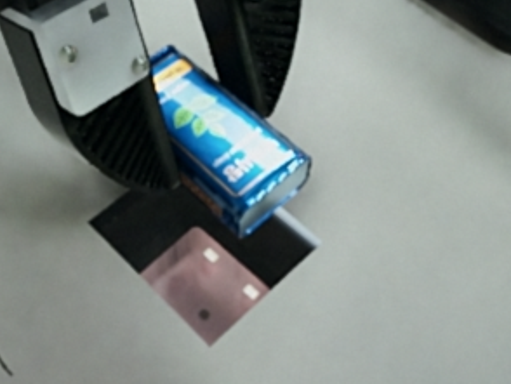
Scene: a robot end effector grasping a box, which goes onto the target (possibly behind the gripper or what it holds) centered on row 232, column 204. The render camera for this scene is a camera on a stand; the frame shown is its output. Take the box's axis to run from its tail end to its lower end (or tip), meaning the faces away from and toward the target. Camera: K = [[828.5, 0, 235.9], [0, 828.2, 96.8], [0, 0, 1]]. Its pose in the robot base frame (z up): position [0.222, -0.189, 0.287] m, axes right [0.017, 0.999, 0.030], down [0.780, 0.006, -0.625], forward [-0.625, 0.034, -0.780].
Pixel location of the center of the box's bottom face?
[204, 150]
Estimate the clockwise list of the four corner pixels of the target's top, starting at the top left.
[85, 222], [199, 135], [323, 242], [210, 348]
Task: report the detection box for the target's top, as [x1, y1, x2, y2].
[85, 135, 323, 348]
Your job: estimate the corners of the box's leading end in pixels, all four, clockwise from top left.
[108, 117], [172, 72], [305, 185], [241, 240]
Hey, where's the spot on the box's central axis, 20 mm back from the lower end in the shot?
[204, 120]
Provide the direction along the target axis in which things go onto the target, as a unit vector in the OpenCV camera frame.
[-0.03, 0.63, 0.78]
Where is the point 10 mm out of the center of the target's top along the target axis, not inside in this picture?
[204, 219]
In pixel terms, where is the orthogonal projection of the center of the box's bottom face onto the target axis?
[204, 215]
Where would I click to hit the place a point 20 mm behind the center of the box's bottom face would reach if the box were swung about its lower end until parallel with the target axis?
[204, 120]
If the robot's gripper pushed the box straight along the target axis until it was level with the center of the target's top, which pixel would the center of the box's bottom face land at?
[204, 168]
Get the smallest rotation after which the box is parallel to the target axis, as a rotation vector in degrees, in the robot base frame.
[0, 0, 0]
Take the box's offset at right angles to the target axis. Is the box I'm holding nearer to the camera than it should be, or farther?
It's farther than it should be.
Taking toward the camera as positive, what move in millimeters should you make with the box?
30.3 mm
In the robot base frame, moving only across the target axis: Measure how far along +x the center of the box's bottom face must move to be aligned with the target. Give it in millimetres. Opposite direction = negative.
+30.3
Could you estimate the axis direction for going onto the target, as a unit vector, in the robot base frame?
[0.00, 0.00, -1.00]
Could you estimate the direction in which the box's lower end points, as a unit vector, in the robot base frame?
[-0.01, 0.00, -1.00]
